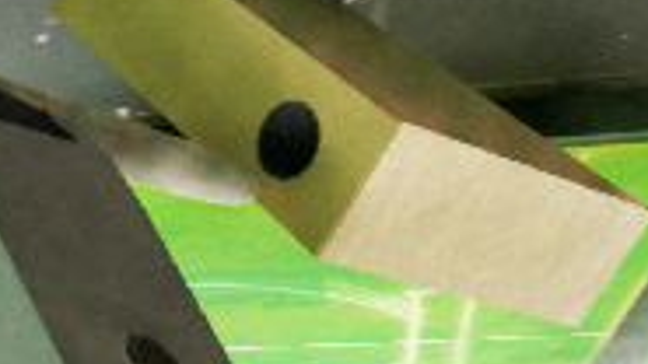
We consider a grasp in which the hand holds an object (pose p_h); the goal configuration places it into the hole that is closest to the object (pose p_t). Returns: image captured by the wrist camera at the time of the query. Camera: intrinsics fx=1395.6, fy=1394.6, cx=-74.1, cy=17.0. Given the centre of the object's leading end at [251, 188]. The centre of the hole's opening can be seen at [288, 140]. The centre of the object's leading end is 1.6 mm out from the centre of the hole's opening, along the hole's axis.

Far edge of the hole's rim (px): [260, 132]
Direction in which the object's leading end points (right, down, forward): [0.81, 0.28, 0.52]
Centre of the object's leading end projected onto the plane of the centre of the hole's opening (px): [261, 191]
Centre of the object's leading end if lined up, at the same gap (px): [278, 137]
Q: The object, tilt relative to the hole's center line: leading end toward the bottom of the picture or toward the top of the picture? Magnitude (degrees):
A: 1° down
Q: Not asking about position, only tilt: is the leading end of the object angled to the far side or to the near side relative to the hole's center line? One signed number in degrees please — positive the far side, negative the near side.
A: 0
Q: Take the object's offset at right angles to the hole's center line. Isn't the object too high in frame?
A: No
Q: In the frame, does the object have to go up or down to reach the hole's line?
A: It has to go up in the frame.
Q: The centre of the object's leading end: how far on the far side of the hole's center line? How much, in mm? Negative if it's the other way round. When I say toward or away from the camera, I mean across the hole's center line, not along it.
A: 1.5
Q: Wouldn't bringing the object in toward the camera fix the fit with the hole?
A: Yes
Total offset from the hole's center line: 6.3 mm
